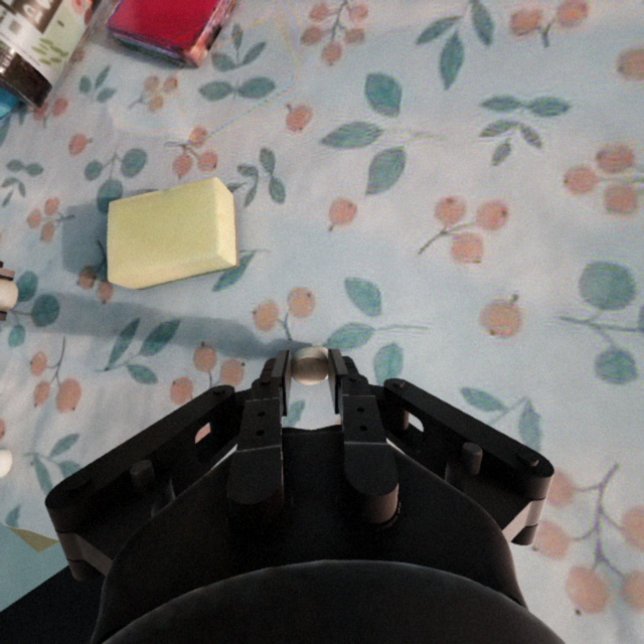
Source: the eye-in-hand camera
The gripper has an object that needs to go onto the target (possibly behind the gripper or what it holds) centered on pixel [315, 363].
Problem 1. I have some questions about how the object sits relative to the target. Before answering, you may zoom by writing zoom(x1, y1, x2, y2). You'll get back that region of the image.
zoom(260, 290, 370, 400)
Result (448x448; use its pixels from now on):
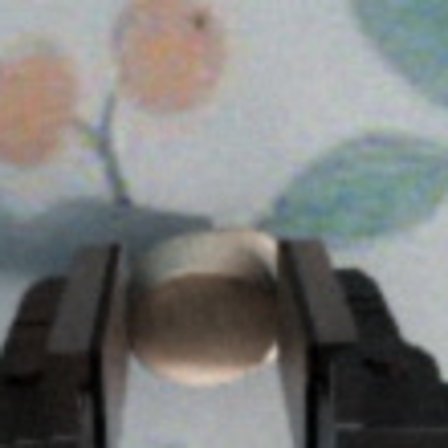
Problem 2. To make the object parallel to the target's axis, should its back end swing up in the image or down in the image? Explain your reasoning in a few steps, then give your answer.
Leading end at [201, 289]
10 mm back along its center line: [202, 332]
If it were straight, that would be at [185, 290]
The difference has a component of 42.0 px down in the image
At about 6.68 px/mm, that's 42.0 / 6.68 = 6.3 mm
Its back end leans asin(6.3 / 10) = 39° that way, so its leading end points up in the image
=> Up
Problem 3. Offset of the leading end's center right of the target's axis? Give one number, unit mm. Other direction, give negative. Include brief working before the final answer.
Leading end at [201, 289], target at [225, 299]
Gap along the axis ≈ 10.3 mm
Pushed straight on, it lands at [216, 288]
Its miss has a component of 9.4 px left
Scale that way ≈ 5.72 px/mm
Offset = 9.4 / 5.72 = 1.6 mm
=> -1.6
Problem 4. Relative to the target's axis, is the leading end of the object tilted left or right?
Left
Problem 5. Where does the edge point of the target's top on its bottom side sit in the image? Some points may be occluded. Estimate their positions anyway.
[225, 371]
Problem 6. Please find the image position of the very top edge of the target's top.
[225, 228]
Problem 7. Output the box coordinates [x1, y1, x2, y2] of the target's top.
[158, 228, 295, 370]
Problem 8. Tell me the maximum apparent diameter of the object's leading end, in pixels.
149 px
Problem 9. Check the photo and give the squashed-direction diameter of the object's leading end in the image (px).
115 px
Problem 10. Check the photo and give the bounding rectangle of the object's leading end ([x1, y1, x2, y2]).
[126, 229, 275, 345]
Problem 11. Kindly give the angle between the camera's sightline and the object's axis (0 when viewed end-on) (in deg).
40°
